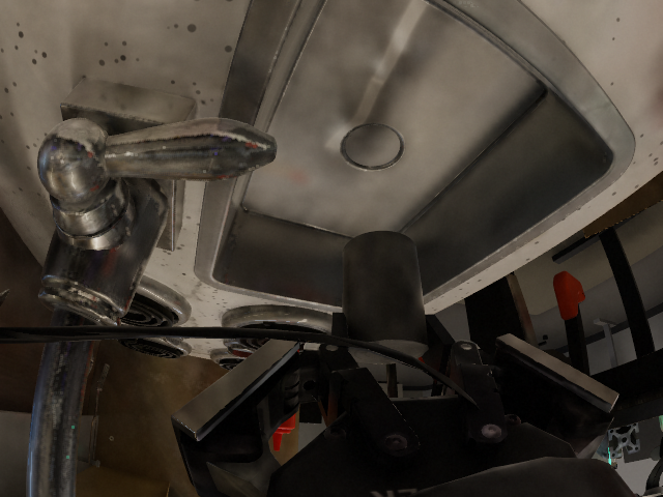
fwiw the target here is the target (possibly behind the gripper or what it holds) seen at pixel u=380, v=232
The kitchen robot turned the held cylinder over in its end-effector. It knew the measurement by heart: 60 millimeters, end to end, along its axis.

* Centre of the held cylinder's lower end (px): (379, 253)
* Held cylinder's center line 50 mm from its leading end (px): (384, 334)
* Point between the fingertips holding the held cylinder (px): (382, 326)
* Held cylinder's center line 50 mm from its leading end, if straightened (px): (383, 336)
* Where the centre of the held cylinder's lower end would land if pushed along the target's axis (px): (379, 250)
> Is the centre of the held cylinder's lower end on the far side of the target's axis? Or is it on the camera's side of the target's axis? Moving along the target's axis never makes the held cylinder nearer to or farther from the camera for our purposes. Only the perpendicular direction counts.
Far side
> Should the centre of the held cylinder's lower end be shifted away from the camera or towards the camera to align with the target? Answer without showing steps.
Towards
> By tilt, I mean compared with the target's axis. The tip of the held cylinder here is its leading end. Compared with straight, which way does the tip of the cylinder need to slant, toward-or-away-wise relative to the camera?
Toward the camera
